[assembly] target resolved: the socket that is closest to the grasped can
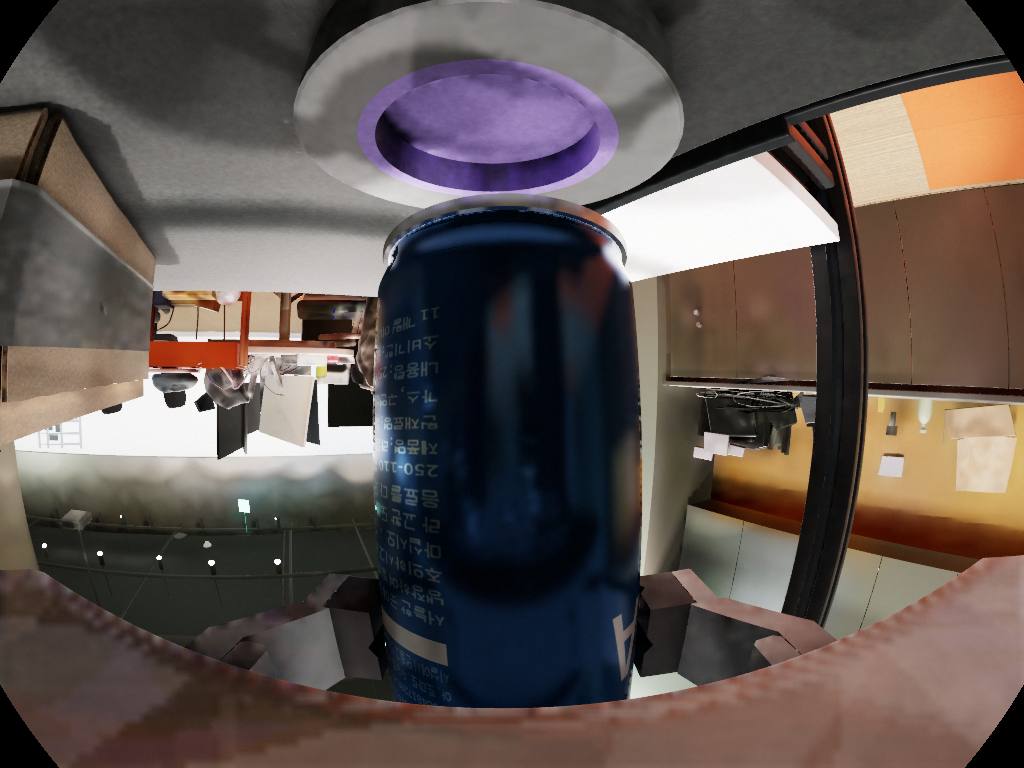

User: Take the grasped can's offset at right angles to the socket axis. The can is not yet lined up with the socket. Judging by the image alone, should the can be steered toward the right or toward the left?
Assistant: Toward the left
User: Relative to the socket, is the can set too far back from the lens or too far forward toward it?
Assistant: Too far forward toward the lens, 8 mm.
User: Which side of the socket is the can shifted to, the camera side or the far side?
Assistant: The camera side, 8 mm.
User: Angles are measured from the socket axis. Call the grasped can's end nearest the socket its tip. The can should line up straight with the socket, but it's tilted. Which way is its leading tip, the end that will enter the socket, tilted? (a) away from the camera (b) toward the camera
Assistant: a
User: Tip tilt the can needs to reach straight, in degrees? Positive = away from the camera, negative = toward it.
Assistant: -8°
